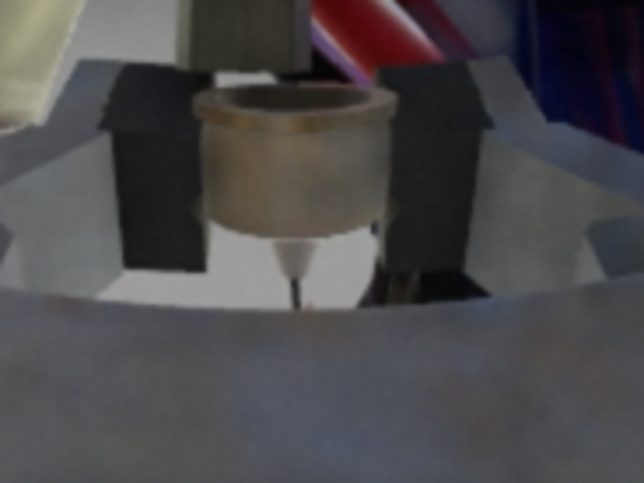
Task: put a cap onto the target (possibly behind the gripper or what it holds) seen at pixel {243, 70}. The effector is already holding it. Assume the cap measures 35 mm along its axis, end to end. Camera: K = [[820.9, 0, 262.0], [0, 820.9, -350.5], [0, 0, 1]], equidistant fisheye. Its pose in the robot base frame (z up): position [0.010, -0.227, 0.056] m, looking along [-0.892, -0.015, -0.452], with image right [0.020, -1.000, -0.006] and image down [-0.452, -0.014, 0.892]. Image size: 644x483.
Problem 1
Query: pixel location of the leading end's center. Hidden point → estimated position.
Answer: (294, 97)
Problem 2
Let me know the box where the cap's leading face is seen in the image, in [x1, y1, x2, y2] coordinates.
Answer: [192, 82, 396, 115]
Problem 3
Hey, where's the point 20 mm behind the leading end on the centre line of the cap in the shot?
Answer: (294, 281)
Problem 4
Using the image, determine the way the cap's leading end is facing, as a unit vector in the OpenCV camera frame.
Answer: [0.00, -0.93, 0.37]
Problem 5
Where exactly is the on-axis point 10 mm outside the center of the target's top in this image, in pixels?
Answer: (242, 163)
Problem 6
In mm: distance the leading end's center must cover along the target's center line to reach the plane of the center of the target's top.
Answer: 2.5 mm
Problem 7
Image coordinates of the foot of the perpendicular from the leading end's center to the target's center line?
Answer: (243, 94)
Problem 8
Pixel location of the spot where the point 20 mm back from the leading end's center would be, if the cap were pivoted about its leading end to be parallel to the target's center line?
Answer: (293, 287)
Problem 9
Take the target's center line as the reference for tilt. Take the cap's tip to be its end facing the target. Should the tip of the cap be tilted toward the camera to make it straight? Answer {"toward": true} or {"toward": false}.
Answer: {"toward": false}
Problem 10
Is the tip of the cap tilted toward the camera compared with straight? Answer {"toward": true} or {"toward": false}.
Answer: {"toward": true}
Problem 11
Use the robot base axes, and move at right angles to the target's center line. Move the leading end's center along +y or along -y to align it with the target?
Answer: +y
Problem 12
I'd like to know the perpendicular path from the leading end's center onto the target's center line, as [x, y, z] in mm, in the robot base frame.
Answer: [-4.3, 4.9, 0.0]
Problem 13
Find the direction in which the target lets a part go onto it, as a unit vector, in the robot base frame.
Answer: [0.00, 0.00, -1.00]
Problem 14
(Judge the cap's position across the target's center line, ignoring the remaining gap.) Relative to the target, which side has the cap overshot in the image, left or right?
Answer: Right
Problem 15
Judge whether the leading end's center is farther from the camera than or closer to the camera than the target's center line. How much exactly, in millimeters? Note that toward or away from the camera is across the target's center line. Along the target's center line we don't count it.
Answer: Unclear from this view: somewhere between 14.0 mm closer and 15.0 mm farther. I'd look again from closer, or from another side.
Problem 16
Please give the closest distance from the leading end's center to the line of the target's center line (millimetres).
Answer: 6.6 mm
